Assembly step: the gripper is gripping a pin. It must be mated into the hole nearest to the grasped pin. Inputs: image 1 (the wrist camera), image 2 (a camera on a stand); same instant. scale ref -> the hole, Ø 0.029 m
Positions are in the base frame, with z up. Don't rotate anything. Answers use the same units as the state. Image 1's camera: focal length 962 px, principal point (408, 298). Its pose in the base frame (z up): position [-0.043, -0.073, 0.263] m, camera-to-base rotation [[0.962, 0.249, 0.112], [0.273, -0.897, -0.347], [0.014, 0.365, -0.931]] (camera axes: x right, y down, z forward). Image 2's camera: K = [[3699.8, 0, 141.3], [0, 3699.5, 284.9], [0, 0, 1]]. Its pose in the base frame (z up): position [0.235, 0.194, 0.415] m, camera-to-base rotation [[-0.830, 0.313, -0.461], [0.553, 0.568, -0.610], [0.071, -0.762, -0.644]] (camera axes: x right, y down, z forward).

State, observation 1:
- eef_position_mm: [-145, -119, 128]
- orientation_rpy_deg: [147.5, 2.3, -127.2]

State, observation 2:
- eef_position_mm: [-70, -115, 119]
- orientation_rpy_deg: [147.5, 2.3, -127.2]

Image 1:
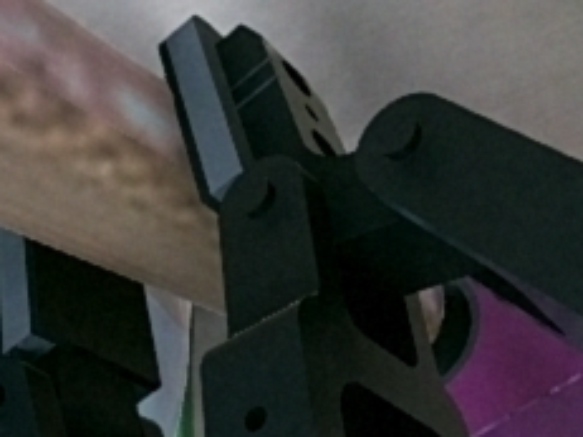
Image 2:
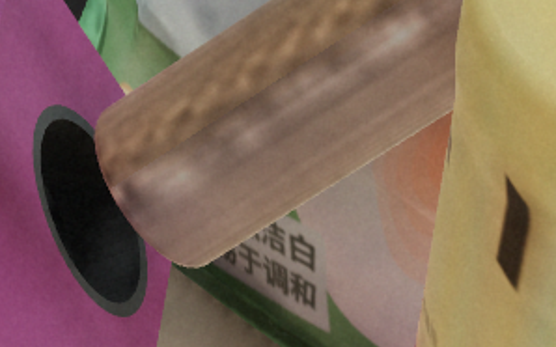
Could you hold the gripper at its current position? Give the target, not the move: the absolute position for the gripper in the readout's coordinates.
[-70, -115, 119]
